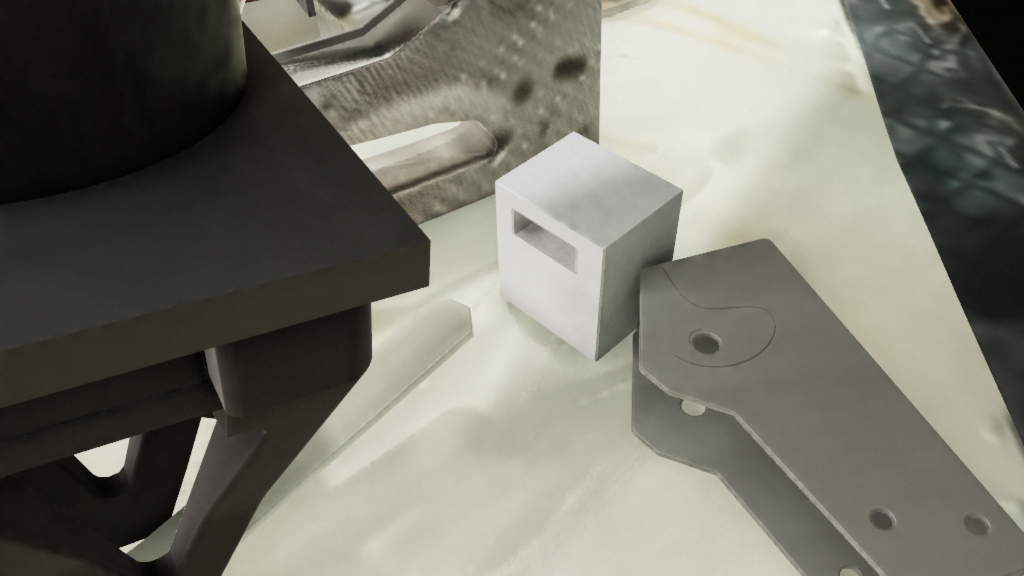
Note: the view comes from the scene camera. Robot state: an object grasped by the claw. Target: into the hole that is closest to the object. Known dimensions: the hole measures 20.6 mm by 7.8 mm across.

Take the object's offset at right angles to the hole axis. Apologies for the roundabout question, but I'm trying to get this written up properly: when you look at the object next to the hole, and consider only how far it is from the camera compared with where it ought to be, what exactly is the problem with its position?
It's too far from the camera

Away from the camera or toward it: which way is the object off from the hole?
away

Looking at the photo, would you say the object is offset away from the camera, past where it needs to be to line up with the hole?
Yes

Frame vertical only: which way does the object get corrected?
Toward the top

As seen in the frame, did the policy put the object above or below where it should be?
Below

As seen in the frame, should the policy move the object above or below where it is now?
Above

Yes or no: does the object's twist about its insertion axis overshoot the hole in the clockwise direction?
No

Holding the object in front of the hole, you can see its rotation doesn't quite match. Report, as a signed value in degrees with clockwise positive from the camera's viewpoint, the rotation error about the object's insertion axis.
-4 degrees

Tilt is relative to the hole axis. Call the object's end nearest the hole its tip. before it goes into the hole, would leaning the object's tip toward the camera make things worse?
yes

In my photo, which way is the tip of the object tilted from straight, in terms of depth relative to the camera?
Toward the camera

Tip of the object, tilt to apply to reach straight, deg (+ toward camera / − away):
-7°

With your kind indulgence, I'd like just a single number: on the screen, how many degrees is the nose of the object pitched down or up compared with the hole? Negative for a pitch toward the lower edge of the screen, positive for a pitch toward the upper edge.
+5°
